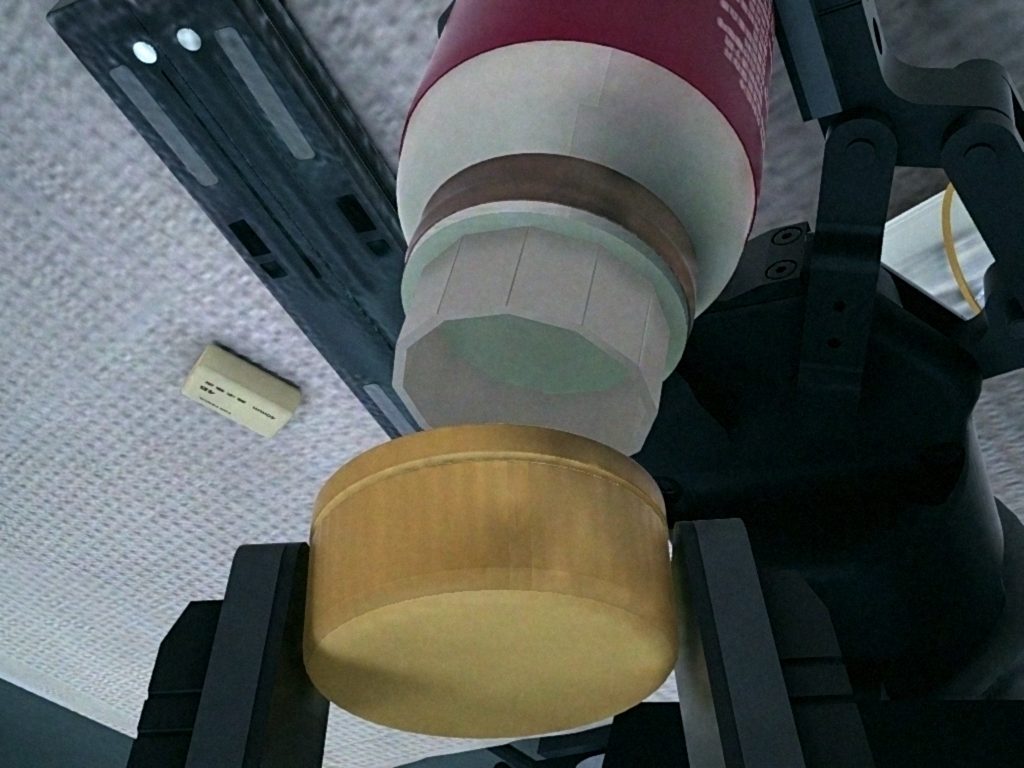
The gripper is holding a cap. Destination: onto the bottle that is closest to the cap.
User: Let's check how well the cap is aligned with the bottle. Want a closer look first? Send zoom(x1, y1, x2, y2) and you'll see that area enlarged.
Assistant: zoom(250, 210, 790, 750)
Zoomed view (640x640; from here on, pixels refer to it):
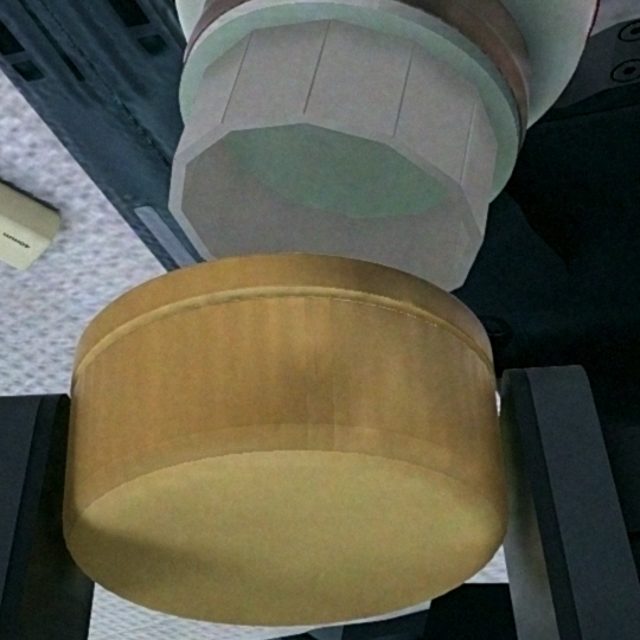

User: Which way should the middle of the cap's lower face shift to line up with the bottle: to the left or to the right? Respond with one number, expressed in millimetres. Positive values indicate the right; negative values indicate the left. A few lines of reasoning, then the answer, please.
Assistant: Leading end at (283, 372), bottle at (320, 223)
Gap along the axis ≈ 19.1 mm
Pushed straight on, it lands at (323, 219)
Its miss has a component of 1.2 px to the right
Scale that way ≈ 9.46 px/mm
Offset = 1.2 / 9.46 = 0.1 mm
Final answer: -0.1

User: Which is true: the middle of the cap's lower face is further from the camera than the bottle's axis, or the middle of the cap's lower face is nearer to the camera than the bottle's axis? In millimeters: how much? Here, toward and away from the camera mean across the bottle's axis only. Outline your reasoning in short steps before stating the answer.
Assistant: Leading end at (283, 372), bottle at (320, 223)
Gap along the axis ≈ 19.1 mm
Pushed straight on, it lands at (323, 219)
Its miss has a component of 4.5 px nearer to the camera
Scale that way ≈ 5.7 px/mm
Offset = 4.5 / 5.7 = 0.8 mm
Final answer: nearer, 0.8 mm
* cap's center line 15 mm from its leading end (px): (286, 519)
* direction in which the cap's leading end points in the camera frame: [-0.03, -0.79, 0.61]
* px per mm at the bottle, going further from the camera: 5.7
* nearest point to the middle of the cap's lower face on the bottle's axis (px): (281, 376)
